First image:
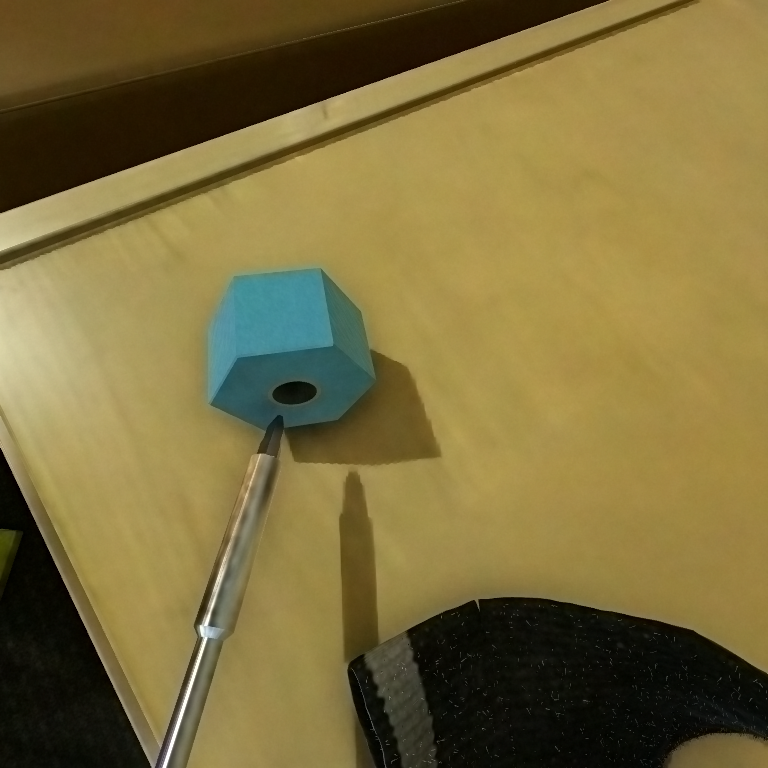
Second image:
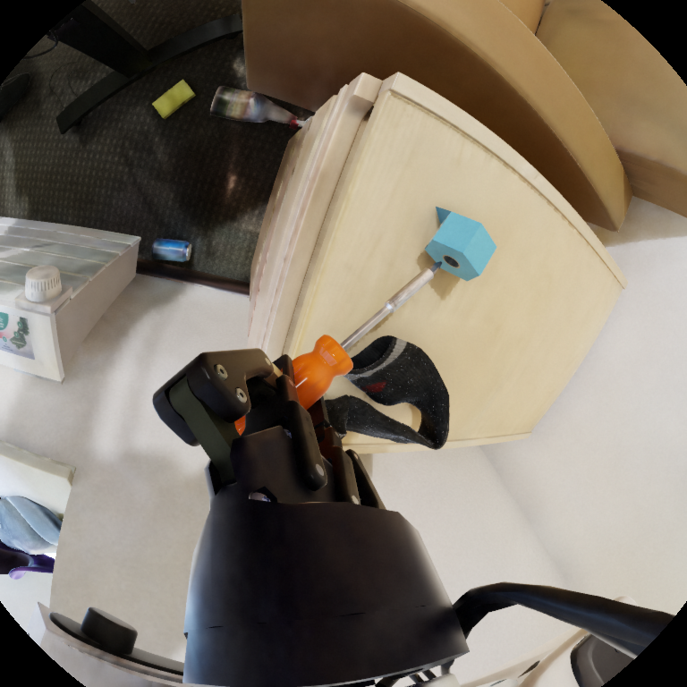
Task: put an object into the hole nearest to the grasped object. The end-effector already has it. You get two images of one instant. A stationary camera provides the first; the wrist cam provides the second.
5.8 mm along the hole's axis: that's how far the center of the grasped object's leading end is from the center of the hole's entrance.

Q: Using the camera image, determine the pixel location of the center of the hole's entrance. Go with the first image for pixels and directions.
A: (294, 393)

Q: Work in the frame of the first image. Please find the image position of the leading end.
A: (280, 416)

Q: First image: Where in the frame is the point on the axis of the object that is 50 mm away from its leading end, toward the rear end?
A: (227, 585)

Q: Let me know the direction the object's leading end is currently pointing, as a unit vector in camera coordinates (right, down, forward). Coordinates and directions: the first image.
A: [0.13, -0.79, 0.59]

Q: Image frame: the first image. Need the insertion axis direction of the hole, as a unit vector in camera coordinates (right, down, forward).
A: [-0.19, -0.84, 0.51]

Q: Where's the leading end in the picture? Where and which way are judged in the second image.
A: (441, 262)

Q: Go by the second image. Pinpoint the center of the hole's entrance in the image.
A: (451, 261)

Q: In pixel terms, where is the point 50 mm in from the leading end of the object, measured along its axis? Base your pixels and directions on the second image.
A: (398, 299)

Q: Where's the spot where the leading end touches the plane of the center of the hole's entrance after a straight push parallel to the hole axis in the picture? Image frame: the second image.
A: (444, 256)

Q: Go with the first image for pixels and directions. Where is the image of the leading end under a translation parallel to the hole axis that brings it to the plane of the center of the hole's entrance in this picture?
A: (278, 400)

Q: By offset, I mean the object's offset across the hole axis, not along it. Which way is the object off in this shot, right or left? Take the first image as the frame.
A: It's off to the left.

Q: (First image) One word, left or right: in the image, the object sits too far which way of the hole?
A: left

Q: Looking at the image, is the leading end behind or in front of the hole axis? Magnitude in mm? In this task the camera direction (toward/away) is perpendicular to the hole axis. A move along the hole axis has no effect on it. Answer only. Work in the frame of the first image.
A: behind, 4 mm

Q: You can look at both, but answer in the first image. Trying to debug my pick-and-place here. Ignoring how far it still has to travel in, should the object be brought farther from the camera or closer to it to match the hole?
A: Closer

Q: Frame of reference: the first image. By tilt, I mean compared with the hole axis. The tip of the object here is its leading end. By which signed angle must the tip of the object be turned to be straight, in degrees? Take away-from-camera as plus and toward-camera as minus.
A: -3°

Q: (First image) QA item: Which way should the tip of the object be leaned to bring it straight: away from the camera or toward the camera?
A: The tip should be leaned 3° toward the camera.

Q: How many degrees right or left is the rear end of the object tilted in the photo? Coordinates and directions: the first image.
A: 19° left.

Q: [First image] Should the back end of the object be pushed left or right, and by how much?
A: Right, 19°

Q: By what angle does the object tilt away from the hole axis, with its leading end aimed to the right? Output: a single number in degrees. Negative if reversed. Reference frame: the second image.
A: 12

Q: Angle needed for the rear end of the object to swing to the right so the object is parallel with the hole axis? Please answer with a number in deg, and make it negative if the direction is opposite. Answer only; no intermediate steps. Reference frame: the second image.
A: 12
